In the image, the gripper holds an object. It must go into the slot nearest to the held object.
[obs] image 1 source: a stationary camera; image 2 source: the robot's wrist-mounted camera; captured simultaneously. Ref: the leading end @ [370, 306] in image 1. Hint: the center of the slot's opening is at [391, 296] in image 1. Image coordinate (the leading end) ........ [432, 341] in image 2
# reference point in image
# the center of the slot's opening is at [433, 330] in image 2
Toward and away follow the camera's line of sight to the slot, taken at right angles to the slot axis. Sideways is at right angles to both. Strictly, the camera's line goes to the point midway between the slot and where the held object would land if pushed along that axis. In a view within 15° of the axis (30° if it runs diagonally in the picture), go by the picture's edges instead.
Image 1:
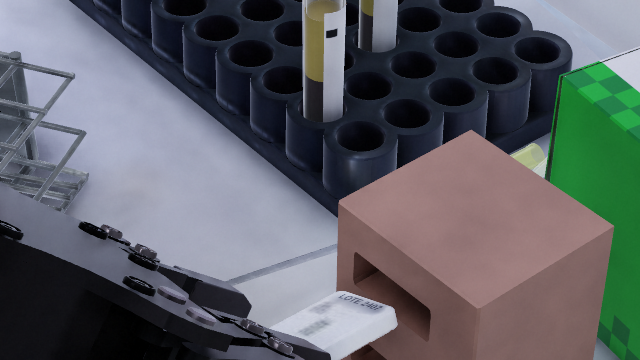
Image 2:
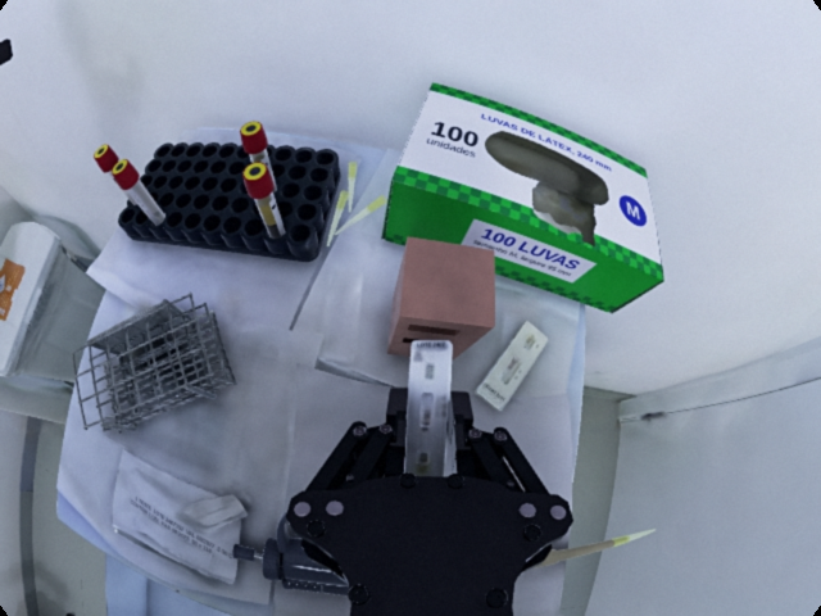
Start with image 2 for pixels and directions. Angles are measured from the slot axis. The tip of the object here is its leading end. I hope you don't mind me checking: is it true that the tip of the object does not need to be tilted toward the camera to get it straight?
No
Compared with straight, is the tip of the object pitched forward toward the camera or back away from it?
The tip is pitched back away from the camera.
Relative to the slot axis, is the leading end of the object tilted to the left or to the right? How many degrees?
0°
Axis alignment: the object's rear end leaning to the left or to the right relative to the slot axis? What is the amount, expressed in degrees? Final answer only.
0°
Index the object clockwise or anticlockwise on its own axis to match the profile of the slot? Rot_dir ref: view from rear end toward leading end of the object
Clockwise
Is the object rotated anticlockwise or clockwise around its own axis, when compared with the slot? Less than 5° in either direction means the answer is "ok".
Anticlockwise
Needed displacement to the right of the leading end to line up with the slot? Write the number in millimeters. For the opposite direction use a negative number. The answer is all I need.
+0.4
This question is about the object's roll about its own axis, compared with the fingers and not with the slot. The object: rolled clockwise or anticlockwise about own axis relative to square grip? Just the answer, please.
Anticlockwise
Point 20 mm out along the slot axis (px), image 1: [323, 336]
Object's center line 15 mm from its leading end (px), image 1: [319, 335]
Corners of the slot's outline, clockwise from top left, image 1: [354, 250], [431, 310], [428, 343], [353, 283]
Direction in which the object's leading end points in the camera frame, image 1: [0.76, -0.37, 0.53]
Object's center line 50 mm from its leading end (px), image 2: [425, 443]
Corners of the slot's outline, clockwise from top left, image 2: [409, 324], [461, 330], [455, 335], [407, 330]
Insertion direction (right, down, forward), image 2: [0.09, -0.93, 0.35]
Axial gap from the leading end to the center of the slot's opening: 5.8 mm
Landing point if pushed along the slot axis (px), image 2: [432, 330]
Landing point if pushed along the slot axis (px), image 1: [389, 295]
